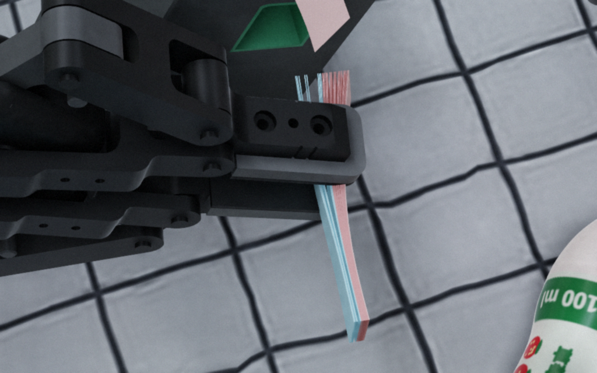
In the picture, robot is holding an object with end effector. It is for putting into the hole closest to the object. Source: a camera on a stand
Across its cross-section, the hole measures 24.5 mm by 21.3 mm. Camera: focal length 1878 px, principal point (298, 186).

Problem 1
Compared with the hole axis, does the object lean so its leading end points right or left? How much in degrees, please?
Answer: Right, 9°
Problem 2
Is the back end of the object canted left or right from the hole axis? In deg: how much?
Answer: Left, 9°
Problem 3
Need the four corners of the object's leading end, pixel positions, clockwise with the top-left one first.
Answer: (294, 74), (348, 67), (351, 96), (298, 102)
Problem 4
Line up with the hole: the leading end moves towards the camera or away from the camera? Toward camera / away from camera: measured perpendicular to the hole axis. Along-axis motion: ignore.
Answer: Towards
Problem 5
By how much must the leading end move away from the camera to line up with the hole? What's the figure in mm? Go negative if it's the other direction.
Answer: -3.8
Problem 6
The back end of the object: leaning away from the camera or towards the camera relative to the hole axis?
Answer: Towards
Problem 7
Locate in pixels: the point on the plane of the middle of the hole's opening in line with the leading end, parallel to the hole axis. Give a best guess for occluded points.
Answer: (304, 25)
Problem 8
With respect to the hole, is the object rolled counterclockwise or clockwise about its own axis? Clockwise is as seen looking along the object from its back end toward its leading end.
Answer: Counterclockwise
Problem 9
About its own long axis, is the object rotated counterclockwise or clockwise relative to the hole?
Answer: Counterclockwise
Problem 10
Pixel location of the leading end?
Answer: (323, 85)
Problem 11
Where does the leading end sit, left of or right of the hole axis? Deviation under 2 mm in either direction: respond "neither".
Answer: Right
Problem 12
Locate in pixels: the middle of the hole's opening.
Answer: (282, 26)
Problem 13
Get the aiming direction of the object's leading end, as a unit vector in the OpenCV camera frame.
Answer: [-0.11, -0.91, 0.41]
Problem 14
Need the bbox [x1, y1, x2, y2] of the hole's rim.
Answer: [234, 2, 331, 49]
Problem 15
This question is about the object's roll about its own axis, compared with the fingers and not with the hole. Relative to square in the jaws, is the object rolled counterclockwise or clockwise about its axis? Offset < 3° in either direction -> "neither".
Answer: Counterclockwise
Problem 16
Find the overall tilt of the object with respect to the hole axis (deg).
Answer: 9°
